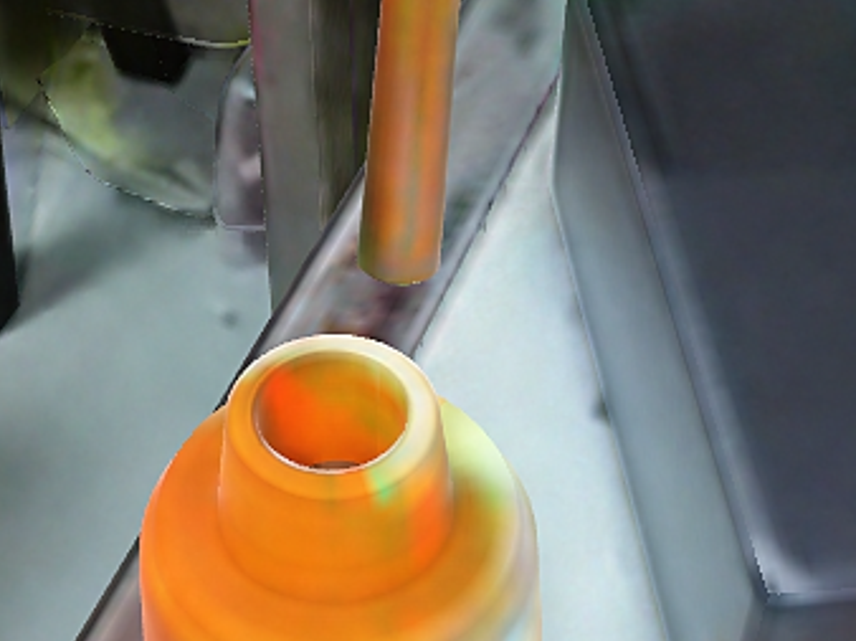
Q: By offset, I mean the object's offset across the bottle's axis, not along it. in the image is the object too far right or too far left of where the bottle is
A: too far right
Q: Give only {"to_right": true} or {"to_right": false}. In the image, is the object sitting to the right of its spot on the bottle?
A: {"to_right": true}
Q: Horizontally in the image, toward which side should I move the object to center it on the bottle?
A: The left.
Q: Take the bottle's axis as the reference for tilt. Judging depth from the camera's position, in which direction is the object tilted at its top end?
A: Away from the camera's position
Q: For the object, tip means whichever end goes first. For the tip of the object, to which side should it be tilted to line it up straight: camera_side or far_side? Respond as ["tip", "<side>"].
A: ["tip", "far_side"]
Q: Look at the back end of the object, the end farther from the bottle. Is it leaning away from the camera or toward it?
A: Away
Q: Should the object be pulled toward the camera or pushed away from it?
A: pushed
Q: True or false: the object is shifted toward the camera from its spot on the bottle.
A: True
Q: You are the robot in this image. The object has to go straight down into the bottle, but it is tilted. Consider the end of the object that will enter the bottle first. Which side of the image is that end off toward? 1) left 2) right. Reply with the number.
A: 1
